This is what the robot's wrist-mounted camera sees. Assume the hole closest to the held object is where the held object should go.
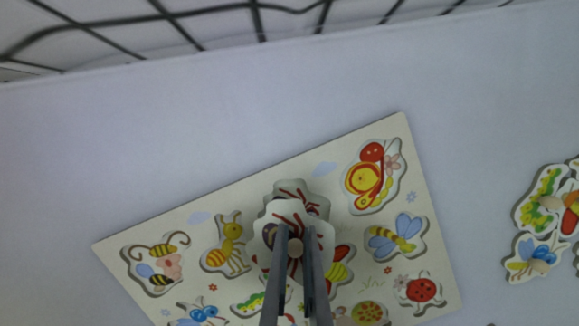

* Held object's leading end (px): (291, 241)
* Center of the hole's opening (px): (295, 212)
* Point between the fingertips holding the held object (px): (295, 236)
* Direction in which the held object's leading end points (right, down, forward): [-0.01, 0.09, 1.00]
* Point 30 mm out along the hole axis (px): (297, 231)
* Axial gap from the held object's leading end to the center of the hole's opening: 31.4 mm
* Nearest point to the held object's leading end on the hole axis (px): (297, 232)
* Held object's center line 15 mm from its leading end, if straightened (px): (291, 255)
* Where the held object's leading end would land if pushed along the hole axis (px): (289, 219)

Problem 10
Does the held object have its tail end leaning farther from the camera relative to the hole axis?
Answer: No

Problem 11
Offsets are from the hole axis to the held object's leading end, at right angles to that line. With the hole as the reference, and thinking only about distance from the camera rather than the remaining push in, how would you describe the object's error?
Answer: Further from the camera than the target
